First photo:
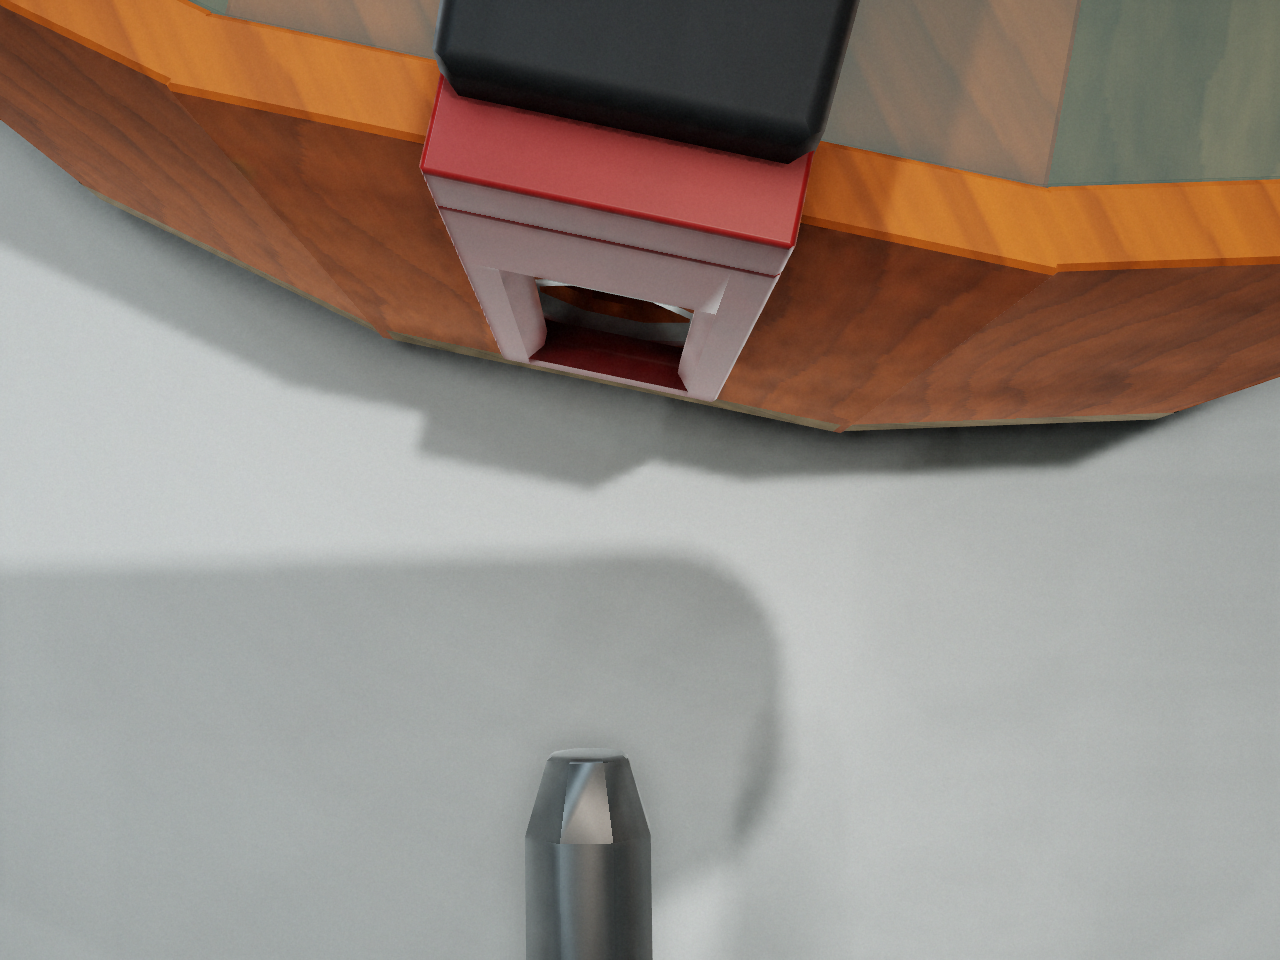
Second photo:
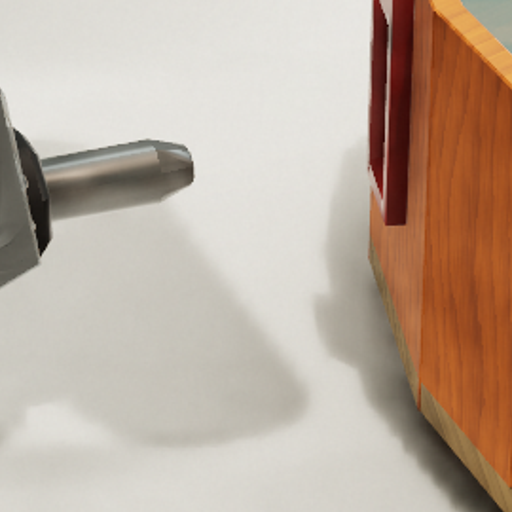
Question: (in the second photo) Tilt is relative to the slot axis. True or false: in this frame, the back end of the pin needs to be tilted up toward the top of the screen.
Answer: True
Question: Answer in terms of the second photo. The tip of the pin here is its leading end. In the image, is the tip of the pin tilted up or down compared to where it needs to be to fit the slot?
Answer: up
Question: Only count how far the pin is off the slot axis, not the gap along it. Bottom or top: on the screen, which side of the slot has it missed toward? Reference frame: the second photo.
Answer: bottom
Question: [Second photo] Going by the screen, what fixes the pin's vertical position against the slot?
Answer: Bring it higher
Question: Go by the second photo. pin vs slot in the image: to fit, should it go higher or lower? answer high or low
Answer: high
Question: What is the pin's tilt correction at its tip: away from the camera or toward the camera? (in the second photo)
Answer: The tip needs 10° toward the camera.
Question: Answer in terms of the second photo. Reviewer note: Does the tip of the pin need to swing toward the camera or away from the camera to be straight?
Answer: The tip needs to swing 10° toward the camera.
